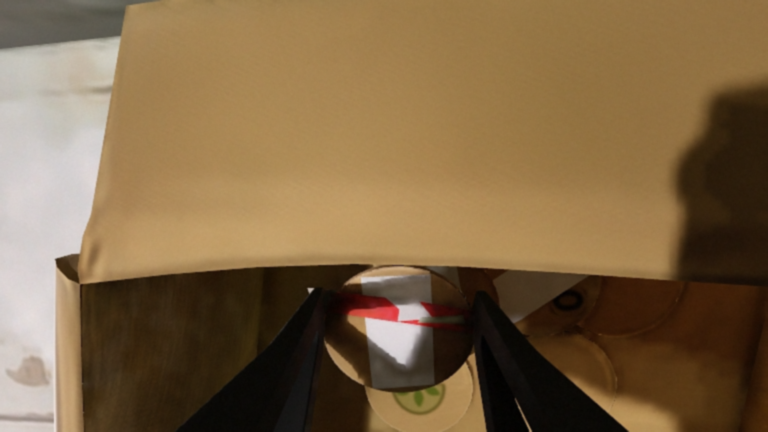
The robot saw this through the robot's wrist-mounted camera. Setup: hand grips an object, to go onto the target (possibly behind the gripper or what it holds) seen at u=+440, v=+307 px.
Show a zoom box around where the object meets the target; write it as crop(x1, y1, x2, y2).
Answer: crop(250, 132, 550, 432)
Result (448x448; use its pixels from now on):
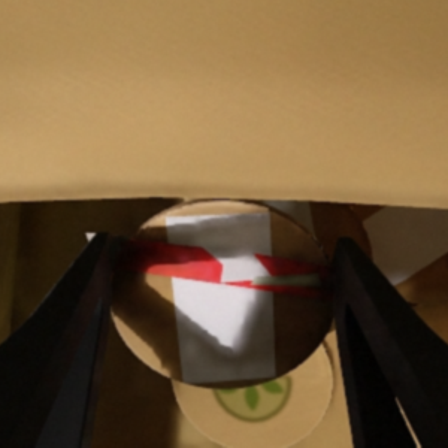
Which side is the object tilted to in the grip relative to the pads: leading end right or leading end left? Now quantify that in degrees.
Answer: Can't tell exactly from this view: somewhere between 20° left and 18° right. I'd look again from closer, or from another side.
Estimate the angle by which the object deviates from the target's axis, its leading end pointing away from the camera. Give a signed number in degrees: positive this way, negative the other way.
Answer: -13
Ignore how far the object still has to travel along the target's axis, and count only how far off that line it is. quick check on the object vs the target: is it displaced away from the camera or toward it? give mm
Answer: toward the camera, 5.4 mm
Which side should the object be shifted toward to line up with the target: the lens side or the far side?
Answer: the far side
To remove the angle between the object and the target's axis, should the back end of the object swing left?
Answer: Yes
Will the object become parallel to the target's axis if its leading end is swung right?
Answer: Yes
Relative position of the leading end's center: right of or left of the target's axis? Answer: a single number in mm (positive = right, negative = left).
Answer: -16.7
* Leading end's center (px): (222,297)
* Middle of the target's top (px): (283,262)
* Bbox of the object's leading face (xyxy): [110, 197, 335, 383]
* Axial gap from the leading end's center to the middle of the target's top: 41.1 mm
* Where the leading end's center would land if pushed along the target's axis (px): (232,242)
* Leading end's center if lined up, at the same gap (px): (289,323)
